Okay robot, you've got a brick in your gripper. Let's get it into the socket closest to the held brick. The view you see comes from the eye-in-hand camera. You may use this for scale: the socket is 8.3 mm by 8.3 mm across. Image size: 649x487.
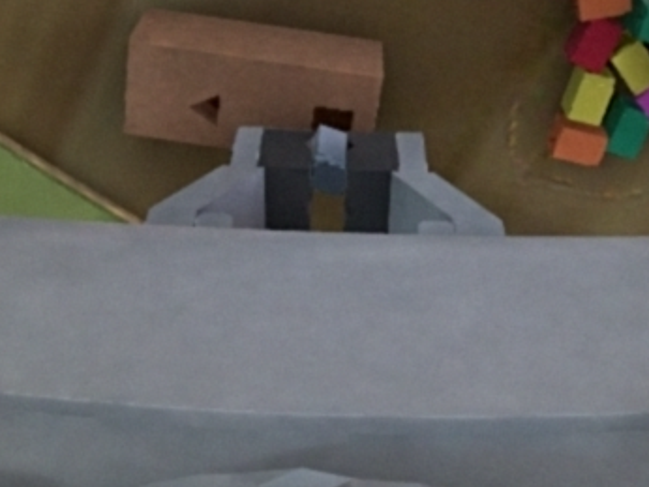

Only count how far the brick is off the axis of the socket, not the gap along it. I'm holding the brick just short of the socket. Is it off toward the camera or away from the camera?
It's off away from the camera.
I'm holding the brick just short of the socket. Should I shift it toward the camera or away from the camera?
I should shift it toward the camera.
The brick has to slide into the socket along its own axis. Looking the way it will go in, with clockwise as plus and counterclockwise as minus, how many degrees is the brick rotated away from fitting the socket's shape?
+13°
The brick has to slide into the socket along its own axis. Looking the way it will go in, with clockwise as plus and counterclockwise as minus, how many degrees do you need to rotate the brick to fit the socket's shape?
-13°
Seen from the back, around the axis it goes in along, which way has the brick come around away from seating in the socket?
Clockwise
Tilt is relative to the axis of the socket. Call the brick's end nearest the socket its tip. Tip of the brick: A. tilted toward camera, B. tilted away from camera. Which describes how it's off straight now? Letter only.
A
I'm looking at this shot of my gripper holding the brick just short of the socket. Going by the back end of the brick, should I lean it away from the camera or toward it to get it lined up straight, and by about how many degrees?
Toward the camera, 8°
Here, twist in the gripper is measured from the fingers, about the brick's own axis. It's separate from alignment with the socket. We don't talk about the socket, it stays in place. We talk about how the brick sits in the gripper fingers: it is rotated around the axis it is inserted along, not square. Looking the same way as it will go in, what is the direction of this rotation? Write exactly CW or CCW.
CW
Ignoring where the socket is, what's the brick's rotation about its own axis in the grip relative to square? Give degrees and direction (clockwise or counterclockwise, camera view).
19° clockwise
